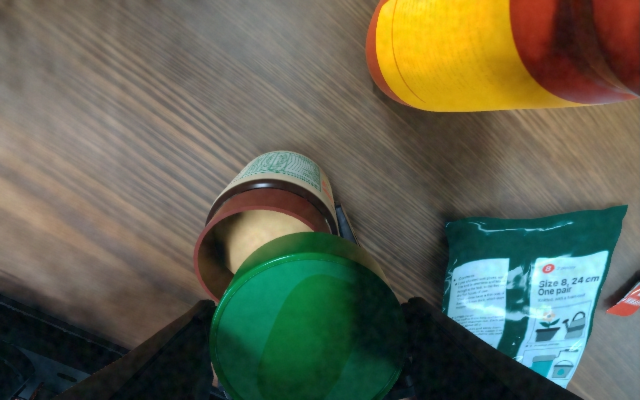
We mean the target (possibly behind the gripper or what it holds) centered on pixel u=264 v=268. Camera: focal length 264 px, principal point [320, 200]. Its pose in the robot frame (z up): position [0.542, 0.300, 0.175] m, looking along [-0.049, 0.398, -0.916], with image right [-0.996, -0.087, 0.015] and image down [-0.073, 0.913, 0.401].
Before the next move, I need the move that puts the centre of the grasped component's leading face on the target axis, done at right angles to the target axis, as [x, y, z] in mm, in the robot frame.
[20.3, -11.3, 0.0]
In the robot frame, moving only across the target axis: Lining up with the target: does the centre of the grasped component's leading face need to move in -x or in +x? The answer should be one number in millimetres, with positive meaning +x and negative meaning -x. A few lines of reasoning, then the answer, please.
Move right ≈ -21.0 mm, along [-1.00, 0.07, 0.00]
Move away from the camera ≈ -9.8 mm, along [0.07, 1.00, 0.00]
x: -21.0 × -1.0 + -9.8 × 0.07 = 20.3 mm
Answer: 20.3
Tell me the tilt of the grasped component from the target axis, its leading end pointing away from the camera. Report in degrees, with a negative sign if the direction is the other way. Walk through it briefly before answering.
Leading end at [310, 310]
20 mm back along its center line: [309, 346]
If it were straight, that would be at [308, 357]
The difference has a component of 9.3 px toward the camera
At about 2.07 px/mm, that's 9.3 / 2.07 = 4.5 mm
Its tail end leans asin(4.5 / 20) = 13° that way, so its leading end points away from the camera
Answer: 13
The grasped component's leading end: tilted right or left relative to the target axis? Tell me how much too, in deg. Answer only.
right, 1 degree
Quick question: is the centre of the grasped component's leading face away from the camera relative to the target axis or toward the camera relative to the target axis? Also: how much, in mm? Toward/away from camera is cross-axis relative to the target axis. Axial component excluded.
away, 9.8 mm
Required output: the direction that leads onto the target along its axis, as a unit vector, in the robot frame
[0.00, 0.00, -1.00]
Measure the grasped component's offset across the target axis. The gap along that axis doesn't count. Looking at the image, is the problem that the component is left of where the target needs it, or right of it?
It's right of it.
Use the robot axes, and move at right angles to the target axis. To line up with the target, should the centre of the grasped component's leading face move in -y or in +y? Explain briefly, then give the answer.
Move right ≈ -21.0 mm, along [-1.00, 0.07, 0.00]
Move away from the camera ≈ -9.8 mm, along [0.07, 1.00, 0.00]
y: -21.0 × 0.07 + -9.8 × 1.0 = -11.3 mm
Answer: -y
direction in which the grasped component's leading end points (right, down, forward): [-0.03, -0.18, 0.98]
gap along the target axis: 10.5 mm
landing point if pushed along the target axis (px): [310, 291]
